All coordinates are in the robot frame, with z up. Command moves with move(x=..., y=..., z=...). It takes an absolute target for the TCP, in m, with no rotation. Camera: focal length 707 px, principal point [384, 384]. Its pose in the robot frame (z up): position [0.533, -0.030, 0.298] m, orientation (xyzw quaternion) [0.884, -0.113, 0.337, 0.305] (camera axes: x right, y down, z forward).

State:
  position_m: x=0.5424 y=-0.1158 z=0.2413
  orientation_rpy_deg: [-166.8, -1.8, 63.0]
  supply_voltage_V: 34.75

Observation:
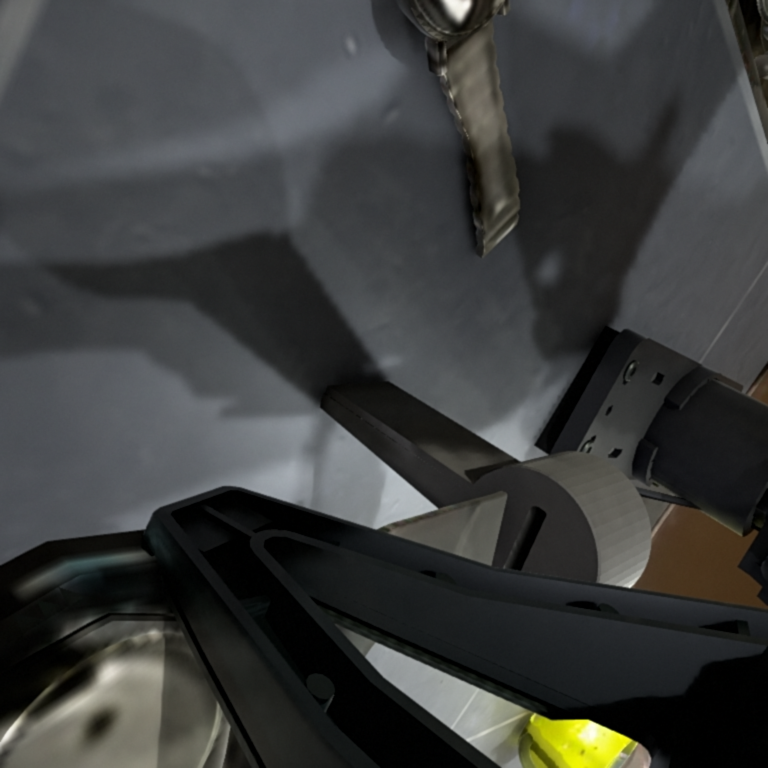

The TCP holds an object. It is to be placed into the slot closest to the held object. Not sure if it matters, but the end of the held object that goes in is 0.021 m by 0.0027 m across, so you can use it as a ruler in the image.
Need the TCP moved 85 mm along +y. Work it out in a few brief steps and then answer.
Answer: Now at x=0.5424 y=-0.1158 z=0.2413
Move by x=0.0000 y=0.0850 z=0.0000
x: 0.5424 + 0.0000 = 0.5424
y: -0.1158 + 0.0850 = -0.0308
z: 0.2413 + 0.0000 = 0.2413
So: move(x=0.5424, y=-0.0308, z=0.2413)
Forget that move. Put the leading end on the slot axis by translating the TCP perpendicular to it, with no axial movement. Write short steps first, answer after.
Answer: Now at x=0.5424 y=-0.1158 z=0.2413
Move by x=-0.0014 y=-0.0031 z=0.0036
x: 0.5424 - 0.0014 = 0.5410
y: -0.1158 - 0.0031 = -0.1189
z: 0.2413 + 0.0036 = 0.2449
So: move(x=0.5410, y=-0.1189, z=0.2449)
